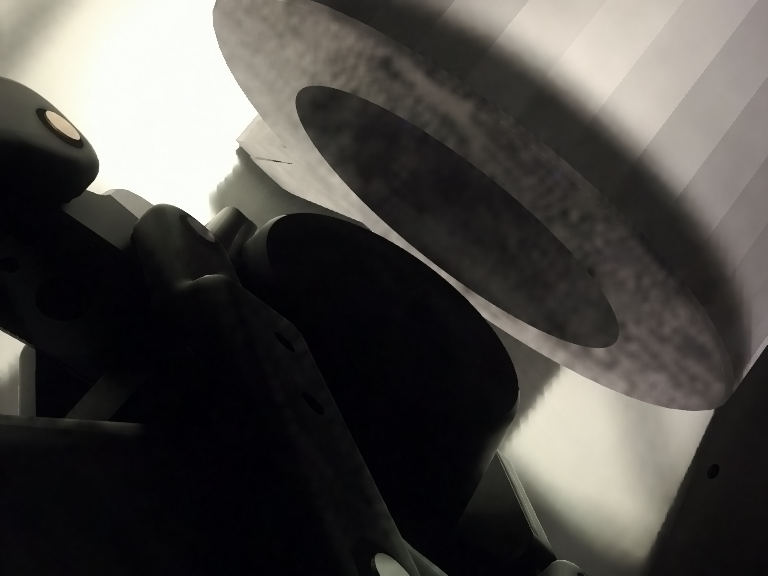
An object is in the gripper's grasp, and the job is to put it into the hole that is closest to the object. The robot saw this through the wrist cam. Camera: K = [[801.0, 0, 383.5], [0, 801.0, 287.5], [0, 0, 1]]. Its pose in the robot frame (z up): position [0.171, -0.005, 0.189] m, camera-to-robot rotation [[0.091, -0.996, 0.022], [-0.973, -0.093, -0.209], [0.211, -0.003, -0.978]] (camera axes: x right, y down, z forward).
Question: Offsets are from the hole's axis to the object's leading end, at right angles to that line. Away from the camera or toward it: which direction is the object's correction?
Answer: Toward the camera.
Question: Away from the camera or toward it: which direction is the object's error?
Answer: Away from the camera.
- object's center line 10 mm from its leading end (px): [362, 354]
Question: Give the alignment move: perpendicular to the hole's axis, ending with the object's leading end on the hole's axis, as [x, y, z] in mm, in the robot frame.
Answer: [1.5, 2.2, 5.4]
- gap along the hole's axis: 13.3 mm
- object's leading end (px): [398, 307]
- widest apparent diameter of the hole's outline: 404 px
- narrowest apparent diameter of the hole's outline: 102 px
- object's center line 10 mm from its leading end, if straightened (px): [357, 359]
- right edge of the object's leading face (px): [523, 402]
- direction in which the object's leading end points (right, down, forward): [0.54, -0.74, -0.40]
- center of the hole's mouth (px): [448, 226]
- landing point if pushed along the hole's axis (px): [451, 239]
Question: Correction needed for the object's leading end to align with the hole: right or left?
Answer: left
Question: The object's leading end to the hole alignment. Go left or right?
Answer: left
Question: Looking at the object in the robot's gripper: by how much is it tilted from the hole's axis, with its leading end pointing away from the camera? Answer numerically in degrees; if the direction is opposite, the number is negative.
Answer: -31
